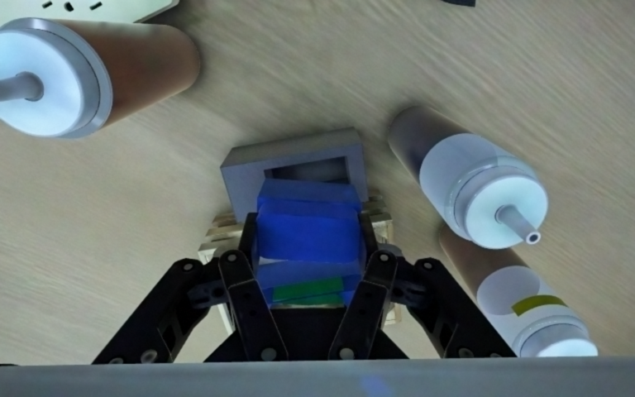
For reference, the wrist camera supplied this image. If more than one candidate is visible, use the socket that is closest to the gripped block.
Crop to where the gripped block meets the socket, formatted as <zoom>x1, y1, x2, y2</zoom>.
<zoom>250, 140, 410, 300</zoom>
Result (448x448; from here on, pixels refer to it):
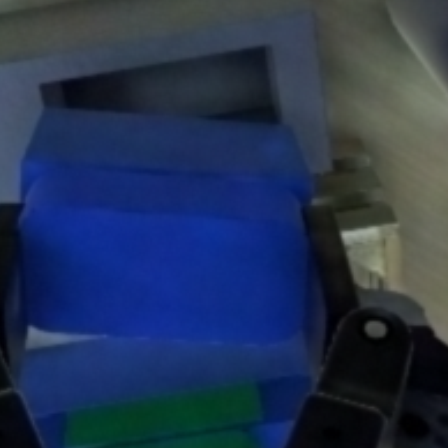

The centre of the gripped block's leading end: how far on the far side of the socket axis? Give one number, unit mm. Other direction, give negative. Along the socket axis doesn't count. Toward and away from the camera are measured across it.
5.2

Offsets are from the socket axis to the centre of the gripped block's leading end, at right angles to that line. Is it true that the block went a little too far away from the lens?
Yes

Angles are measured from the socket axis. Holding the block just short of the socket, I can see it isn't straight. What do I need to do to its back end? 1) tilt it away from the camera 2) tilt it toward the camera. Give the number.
1

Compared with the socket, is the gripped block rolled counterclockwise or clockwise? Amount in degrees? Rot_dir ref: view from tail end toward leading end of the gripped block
Clockwise, 14.6 degrees

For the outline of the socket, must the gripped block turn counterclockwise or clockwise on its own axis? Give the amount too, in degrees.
Counterclockwise, 14.6 degrees

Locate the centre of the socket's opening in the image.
(165, 118)

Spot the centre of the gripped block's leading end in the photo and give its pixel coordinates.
(164, 174)

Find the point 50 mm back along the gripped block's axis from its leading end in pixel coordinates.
(163, 260)

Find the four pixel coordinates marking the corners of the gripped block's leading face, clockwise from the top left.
(42, 106), (293, 125), (279, 237), (38, 221)

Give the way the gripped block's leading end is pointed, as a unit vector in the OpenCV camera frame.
[-0.02, -0.35, 0.94]

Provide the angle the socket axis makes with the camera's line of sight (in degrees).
22.6 degrees

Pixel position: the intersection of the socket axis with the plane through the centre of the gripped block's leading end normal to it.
(165, 155)

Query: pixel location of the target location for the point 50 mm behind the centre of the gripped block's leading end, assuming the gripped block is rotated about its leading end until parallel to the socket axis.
(166, 279)

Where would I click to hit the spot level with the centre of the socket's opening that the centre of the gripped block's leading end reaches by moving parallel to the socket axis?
(163, 135)

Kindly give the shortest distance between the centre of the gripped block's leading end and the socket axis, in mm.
5.2 mm
